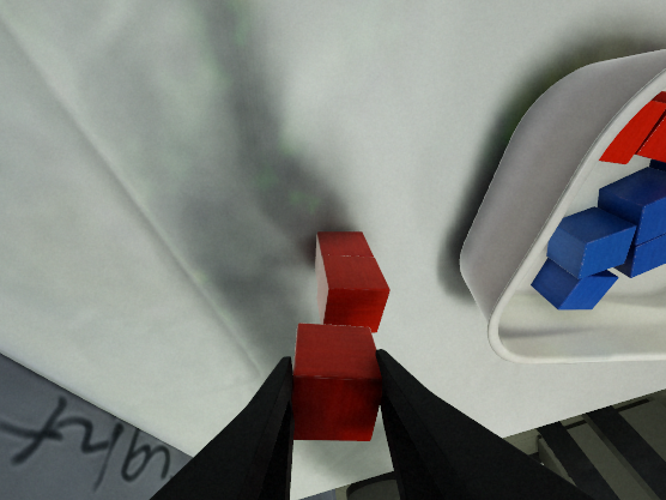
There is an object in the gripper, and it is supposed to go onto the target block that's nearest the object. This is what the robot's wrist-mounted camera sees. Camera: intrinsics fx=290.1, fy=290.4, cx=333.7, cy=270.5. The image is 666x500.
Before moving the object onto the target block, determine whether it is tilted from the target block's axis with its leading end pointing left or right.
right
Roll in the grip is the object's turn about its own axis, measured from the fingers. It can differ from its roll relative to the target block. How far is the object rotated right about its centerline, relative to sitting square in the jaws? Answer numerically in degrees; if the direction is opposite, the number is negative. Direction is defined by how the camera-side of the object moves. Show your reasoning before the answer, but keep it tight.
Across its leading end, its midline runs from (295, 351) to (364, 355)
Square in the fingers, that would run from (295, 356) to (365, 350)
So it's rolled about 9° right
Answer: 9
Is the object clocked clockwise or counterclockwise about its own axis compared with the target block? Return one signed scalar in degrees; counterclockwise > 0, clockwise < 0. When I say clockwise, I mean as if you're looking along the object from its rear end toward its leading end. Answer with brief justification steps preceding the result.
Across its leading end, its midline runs from (295, 351) to (364, 355)
Matched to the target block, that would run from (295, 351) to (364, 355)
So it's rolled about 0°
Answer: 0
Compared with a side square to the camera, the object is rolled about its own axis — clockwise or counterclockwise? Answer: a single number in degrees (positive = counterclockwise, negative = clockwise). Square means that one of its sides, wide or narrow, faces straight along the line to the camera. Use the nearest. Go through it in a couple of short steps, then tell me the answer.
Across its leading end, its midline runs from (295, 351) to (364, 355)
Square to the camera, that would run from (295, 356) to (365, 350)
So it's rolled about 10° clockwise
Answer: -10
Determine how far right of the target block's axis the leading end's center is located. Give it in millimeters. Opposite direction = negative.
-15.9
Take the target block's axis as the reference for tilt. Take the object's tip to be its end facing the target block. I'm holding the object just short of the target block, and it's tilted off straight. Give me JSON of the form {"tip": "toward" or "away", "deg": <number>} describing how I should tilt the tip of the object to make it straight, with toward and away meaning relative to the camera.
{"tip": "toward", "deg": 12}
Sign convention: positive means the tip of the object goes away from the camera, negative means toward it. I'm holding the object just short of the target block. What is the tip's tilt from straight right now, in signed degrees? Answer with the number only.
12
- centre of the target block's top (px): (355, 313)
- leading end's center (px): (330, 353)
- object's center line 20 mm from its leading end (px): (333, 387)
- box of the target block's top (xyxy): [321, 288, 391, 334]
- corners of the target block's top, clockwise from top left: (328, 288), (391, 289), (377, 334), (321, 334)
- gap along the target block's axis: 22.8 mm
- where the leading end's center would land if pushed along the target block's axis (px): (324, 317)
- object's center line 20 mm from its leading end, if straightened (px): (337, 394)
